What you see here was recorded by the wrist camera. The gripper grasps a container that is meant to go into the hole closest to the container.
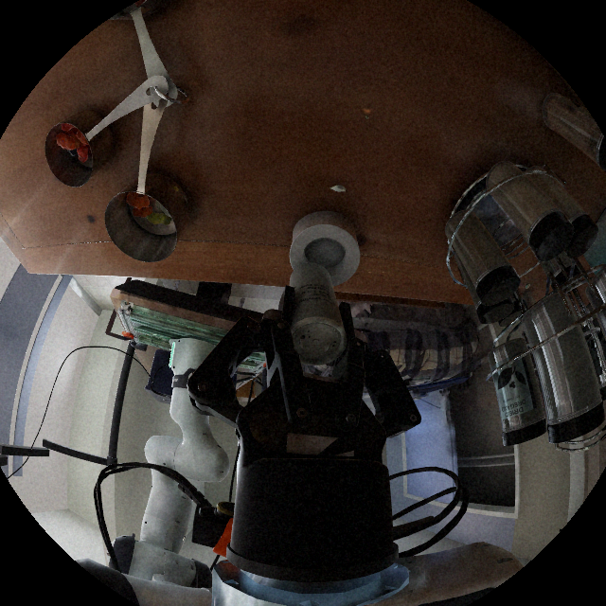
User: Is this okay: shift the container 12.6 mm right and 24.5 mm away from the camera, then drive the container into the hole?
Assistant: Not yet. That move goes the wrong way. Swing the container's back end 6° left and 7° away from the camera, pivoting on its leading end. Move the container 12.6 mm right and 24.5 mm towards the camera. Then guide it straight in.

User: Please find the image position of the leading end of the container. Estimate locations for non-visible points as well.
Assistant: (310, 281)

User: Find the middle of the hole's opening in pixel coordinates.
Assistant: (324, 258)

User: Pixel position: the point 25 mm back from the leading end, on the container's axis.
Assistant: (311, 293)

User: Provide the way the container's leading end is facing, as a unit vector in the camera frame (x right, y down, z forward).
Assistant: [-0.02, -0.52, 0.85]

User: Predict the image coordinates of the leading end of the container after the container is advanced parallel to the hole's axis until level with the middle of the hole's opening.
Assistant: (310, 278)
